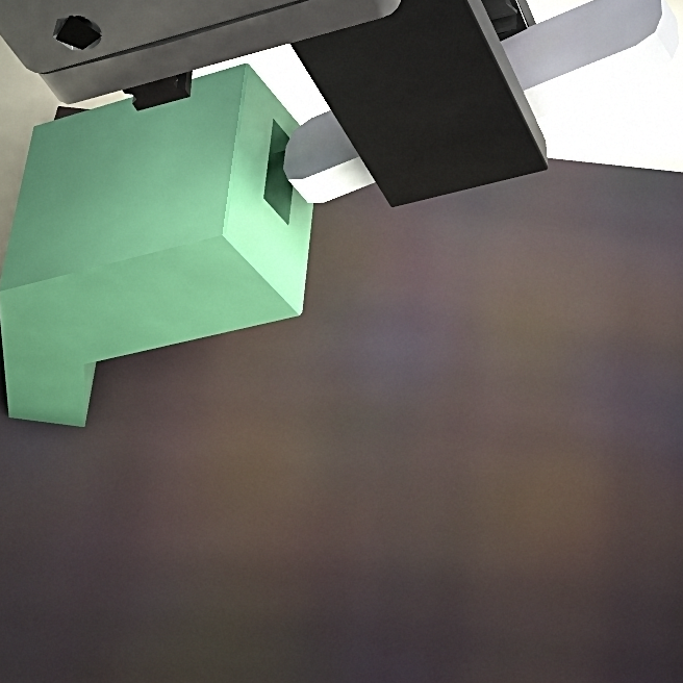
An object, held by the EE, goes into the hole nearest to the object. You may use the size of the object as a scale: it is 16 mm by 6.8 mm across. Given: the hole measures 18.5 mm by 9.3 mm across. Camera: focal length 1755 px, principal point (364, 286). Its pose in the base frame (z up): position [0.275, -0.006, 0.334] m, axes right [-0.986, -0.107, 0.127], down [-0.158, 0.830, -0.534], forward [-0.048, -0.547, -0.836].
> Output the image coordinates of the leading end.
(294, 169)

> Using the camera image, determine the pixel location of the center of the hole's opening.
(280, 171)

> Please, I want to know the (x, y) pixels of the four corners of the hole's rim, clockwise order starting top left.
(273, 118), (297, 146), (288, 225), (263, 198)

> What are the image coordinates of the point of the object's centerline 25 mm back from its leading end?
(411, 121)

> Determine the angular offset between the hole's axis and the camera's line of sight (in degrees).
64°

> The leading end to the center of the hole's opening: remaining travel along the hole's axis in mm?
3 mm

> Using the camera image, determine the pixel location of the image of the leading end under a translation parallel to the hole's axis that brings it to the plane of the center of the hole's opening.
(282, 172)

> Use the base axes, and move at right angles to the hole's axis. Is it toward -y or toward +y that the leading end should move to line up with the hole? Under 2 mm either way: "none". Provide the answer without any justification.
none

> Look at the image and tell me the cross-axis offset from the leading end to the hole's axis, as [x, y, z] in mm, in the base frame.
[0.2, 0.2, 0.4]

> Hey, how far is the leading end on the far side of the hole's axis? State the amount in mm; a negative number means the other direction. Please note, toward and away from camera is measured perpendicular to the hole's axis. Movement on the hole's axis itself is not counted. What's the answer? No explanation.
0

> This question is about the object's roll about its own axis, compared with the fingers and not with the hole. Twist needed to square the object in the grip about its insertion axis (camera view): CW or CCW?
CCW

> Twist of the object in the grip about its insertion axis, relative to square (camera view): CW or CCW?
CW

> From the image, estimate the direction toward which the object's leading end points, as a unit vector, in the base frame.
[0.77, 0.12, -0.63]

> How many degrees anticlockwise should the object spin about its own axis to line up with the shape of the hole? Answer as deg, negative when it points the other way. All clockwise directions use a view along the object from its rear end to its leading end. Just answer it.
+7

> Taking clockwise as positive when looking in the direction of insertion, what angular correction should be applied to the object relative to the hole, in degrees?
-7°

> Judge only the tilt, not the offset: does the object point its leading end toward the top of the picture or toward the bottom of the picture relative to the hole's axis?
down

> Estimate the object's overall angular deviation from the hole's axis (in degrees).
6°
